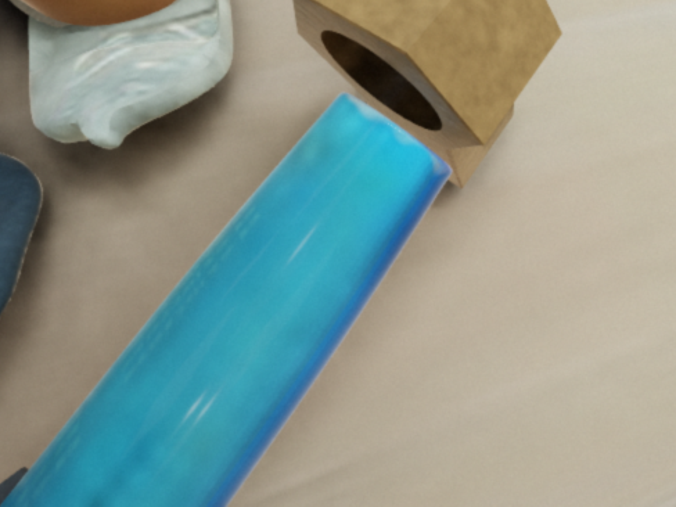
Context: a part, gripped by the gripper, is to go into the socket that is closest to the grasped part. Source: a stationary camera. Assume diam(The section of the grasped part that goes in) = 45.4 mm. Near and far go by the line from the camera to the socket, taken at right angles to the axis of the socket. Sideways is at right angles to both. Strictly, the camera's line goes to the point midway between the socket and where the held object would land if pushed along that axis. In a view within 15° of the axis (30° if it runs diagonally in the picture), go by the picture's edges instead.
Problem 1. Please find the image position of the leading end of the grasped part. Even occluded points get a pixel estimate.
[398, 131]

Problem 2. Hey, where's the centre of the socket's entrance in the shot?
[381, 84]

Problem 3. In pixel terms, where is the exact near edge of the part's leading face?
[405, 129]

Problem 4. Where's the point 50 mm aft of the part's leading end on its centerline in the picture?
[296, 268]

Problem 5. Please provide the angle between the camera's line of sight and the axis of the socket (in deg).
77 deg

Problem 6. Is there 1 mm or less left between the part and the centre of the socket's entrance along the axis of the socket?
no

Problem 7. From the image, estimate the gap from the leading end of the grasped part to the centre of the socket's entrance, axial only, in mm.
9.4 mm

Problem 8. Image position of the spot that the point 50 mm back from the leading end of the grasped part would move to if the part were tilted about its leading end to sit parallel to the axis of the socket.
[289, 269]

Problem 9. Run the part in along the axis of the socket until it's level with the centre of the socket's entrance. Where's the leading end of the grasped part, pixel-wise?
[416, 108]

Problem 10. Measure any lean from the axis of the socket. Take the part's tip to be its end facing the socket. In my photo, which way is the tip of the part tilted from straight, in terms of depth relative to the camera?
Toward the camera

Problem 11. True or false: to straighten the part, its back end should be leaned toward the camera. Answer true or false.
true

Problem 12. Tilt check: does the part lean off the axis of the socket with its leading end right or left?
left
